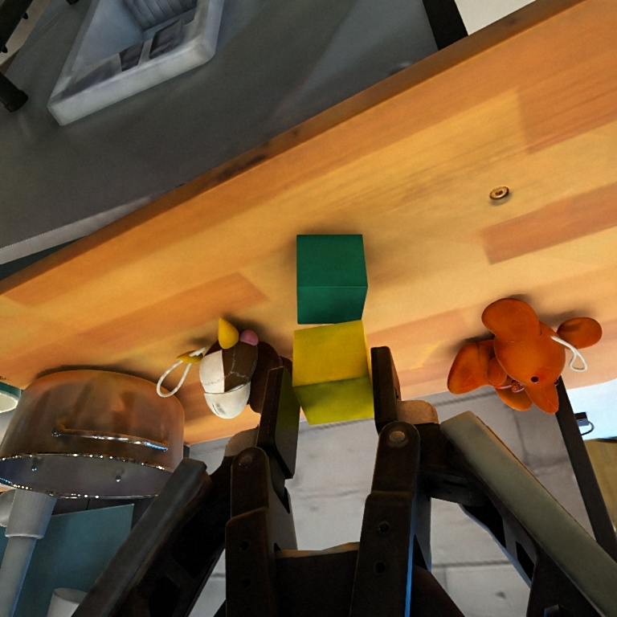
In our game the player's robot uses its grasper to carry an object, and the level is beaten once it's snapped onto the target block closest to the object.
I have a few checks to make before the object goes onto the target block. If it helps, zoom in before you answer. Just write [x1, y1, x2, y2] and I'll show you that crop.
[240, 270, 440, 470]
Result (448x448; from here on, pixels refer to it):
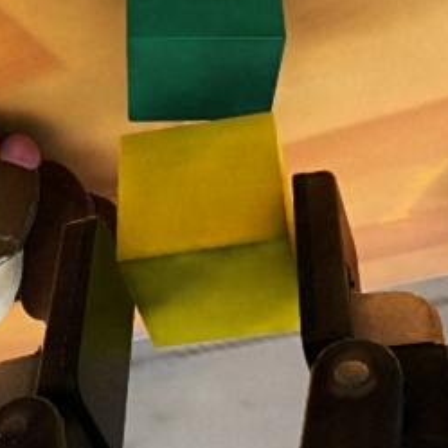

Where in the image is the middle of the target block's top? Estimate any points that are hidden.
(202, 83)

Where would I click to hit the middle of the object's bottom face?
(209, 171)

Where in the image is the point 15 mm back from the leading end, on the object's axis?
(213, 233)

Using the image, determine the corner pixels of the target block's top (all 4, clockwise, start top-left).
(125, 39), (288, 38), (270, 122), (127, 123)

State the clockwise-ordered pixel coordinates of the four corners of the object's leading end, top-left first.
(118, 134), (273, 109), (293, 205), (152, 226)

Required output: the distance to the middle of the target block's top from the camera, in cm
19.9 cm

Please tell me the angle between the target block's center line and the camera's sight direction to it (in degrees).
57

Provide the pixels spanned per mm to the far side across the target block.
2.8

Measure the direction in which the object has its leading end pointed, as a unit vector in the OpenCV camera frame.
[-0.01, -0.71, 0.71]

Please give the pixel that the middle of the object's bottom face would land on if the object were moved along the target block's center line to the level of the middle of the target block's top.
(206, 114)

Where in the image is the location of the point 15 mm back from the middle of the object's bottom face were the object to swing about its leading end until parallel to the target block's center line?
(213, 242)

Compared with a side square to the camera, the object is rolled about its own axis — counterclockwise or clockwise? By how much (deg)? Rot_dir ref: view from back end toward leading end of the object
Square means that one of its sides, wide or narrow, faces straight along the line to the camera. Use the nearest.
8 degrees counterclockwise

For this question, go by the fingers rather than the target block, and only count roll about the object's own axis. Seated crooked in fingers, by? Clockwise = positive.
+5°

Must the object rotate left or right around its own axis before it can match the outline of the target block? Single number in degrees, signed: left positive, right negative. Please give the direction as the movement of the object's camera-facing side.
-13

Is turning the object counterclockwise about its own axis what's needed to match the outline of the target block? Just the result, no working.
no

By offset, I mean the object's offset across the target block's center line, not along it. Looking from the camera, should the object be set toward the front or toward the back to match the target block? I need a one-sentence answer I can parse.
It should be set toward the front.

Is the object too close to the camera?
No.

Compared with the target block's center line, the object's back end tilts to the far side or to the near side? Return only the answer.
near side

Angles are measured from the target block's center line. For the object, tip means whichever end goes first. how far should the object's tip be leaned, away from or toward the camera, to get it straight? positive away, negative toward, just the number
-12°

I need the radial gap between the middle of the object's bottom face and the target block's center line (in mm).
11.4
